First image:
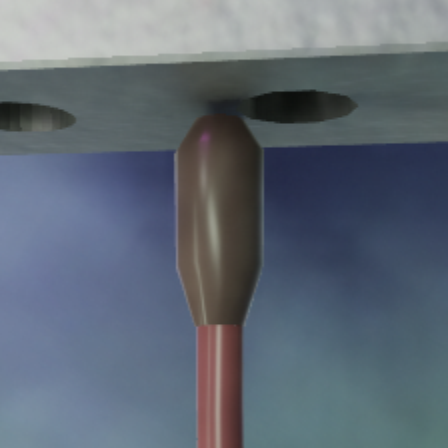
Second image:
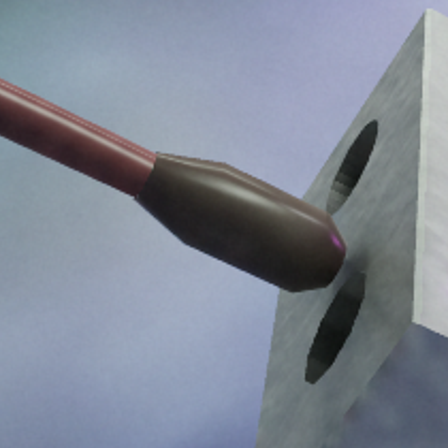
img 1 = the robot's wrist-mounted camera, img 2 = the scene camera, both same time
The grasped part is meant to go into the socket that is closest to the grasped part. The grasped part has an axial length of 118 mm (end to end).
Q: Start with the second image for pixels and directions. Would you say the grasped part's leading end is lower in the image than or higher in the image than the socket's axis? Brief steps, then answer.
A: Leading end at (335, 265), socket at (335, 326)
Gap along the axis ≈ 1.3 mm
Pushed straight in, it lands at (346, 270)
Its miss has a component of 55.6 px toward the top of the picture
Scale that way ≈ 10.33 px/mm
Offset = 55.6 / 10.33 = 5.4 mm
Final answer: Higher
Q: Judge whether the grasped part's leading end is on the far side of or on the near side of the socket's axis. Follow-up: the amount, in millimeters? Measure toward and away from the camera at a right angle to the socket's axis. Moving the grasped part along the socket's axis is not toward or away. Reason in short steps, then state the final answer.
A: The second image: leading end at (335, 265), socket at (335, 326)
The first image: leading end at (218, 120), socket at (296, 107)
Let g be the gap along the axis, d the offset away from the second image's camera, and s the offset downward in the second image
s ≈ -5.4 mm
In the second image it looks 2.6 mm out along the axis: 0.97 g + 0.24 d = 2.6
In the first image it looks -7.7 mm across the axis (right is positive): -0.79 d + 0.61 s = -7.7
Solving: g = 1.3 mm, d = 5.6 mm
Final answer: Far side, 5.6 mm
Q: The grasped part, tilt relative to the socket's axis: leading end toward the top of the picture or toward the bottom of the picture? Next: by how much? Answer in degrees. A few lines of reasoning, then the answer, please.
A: Leading end at (335, 265)
20 mm back along its center line: (145, 175)
If it were straight, that would be at (145, 175)
The difference has a component of 0.6 px toward the bottom of the picture
At about 10.68 px/mm, that's 0.6 / 10.68 = 0.1 mm
Its tail end leans asin(0.1 / 20) = 0° that way
Final answer: 0 deg
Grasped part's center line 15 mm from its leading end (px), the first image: (219, 276)
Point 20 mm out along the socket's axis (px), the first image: (293, 313)
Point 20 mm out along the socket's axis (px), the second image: (139, 236)
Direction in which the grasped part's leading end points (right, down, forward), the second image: [0.83, 0.41, 0.38]
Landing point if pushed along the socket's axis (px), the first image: (218, 107)
